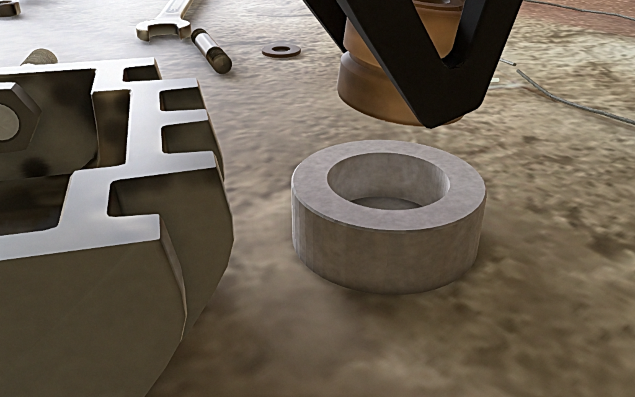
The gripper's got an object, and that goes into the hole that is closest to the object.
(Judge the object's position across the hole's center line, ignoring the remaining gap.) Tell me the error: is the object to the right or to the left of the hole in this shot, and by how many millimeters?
To the right, 1.9 millimeters
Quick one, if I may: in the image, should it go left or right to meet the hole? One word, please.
left
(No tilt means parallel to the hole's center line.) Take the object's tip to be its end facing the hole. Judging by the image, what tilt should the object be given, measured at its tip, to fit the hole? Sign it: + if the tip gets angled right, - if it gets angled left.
7°
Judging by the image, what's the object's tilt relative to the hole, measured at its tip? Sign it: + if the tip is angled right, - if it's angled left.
-7°
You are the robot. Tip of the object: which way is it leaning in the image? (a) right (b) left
b
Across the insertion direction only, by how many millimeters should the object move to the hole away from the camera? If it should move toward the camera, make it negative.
+4.9 mm
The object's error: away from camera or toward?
Toward the camera.
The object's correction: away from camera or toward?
Away from the camera.
